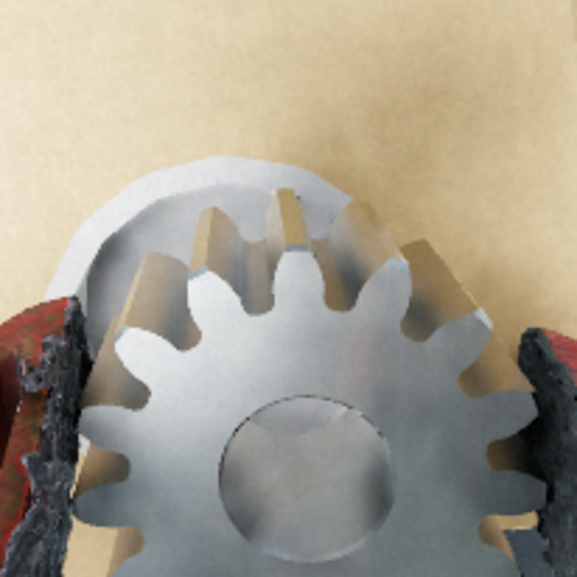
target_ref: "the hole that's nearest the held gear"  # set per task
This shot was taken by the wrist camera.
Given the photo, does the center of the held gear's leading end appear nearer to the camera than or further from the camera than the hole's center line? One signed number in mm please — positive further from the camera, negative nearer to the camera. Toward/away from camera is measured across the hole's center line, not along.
-4
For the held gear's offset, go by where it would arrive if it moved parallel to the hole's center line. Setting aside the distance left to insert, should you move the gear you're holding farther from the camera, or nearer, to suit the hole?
Farther
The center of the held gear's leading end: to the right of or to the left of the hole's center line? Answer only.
Right
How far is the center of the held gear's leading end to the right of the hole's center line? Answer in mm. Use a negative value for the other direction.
7
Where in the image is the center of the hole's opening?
[232, 346]
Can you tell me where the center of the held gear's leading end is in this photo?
[292, 371]
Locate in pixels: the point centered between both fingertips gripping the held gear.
[298, 368]
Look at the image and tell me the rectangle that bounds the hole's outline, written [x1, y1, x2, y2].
[68, 183, 397, 499]
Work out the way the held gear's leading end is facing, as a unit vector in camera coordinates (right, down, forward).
[0.05, -0.15, 0.99]
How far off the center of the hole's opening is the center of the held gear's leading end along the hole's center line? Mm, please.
18 mm
